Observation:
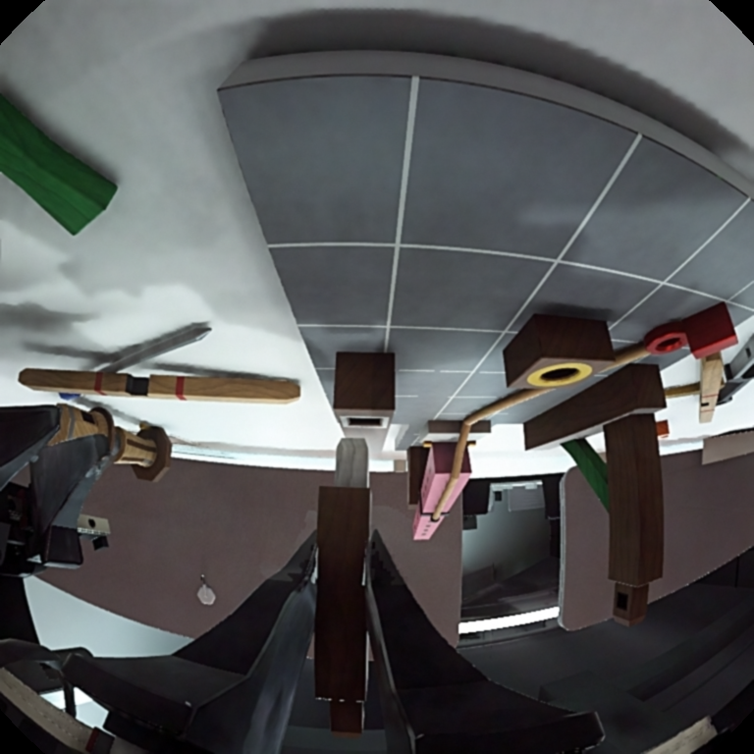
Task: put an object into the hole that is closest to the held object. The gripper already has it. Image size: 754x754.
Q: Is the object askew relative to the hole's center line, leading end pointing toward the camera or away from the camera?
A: away
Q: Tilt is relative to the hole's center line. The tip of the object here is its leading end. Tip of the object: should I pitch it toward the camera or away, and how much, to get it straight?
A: Toward, 4°
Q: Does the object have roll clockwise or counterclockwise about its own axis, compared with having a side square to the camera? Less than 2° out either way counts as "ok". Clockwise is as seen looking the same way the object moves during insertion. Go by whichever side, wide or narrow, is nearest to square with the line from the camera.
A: counterclockwise
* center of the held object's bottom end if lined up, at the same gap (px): (364, 442)
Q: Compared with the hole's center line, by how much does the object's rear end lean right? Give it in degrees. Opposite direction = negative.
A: -1
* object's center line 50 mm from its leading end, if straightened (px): (351, 591)
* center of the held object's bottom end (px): (354, 441)
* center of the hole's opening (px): (364, 422)
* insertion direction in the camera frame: [0.01, -0.94, 0.33]
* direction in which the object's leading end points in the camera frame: [0.02, -0.92, 0.40]
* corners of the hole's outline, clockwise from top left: (346, 417), (382, 418), (380, 426), (348, 425)
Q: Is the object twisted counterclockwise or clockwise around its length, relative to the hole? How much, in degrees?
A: counterclockwise, 2°
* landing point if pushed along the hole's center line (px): (354, 420)
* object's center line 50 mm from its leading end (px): (349, 594)
